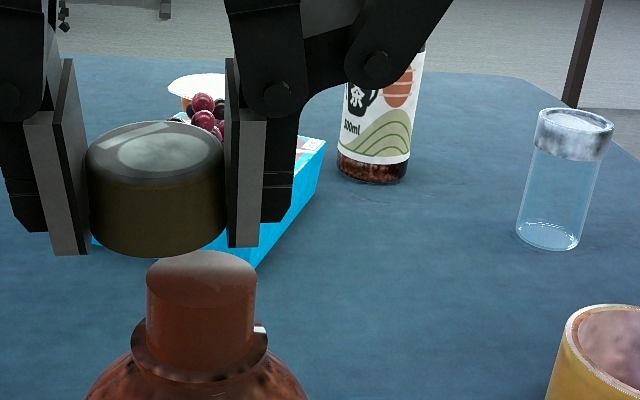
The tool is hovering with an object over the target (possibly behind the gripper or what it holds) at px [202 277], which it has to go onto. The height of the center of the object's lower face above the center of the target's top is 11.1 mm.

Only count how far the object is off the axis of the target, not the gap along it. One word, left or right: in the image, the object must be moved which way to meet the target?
right

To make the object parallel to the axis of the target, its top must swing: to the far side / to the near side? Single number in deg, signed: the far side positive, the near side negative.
6.0

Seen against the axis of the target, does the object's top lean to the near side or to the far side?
near side

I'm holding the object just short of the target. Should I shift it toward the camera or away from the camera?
I should shift it toward the camera.

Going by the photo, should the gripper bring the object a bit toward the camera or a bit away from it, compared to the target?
A bit toward the camera, 7 mm.

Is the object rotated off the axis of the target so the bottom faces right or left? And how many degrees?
right, 3.3°
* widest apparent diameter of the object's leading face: 139 px
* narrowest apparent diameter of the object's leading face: 74 px
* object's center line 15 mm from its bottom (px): (155, 160)
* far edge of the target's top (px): (201, 249)
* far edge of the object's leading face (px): (161, 183)
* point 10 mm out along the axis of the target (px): (203, 238)
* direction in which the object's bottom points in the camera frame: [-0.05, 0.85, 0.53]
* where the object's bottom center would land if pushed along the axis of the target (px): (160, 261)
